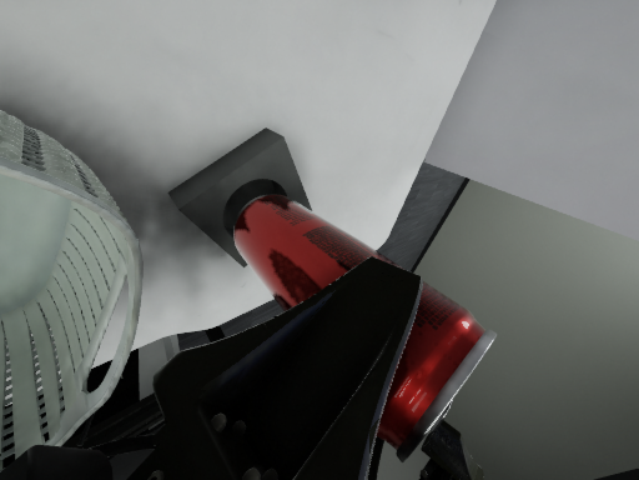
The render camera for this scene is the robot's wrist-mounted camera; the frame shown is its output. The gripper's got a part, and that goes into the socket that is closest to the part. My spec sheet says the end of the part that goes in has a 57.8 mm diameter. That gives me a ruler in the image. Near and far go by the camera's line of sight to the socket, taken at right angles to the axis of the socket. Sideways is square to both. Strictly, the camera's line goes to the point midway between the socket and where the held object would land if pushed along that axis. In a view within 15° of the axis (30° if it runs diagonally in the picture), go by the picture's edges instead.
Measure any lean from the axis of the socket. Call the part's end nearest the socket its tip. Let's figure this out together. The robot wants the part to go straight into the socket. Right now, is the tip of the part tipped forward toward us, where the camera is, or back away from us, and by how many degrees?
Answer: Back away from us, 8 degrees.

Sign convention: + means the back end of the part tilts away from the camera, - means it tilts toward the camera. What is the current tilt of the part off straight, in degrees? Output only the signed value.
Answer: -8

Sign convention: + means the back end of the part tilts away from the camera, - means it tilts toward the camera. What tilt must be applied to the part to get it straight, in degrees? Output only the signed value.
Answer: +8

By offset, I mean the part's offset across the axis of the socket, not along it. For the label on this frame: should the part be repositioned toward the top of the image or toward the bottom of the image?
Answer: Top

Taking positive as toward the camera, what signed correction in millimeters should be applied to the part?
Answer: -2.7 mm
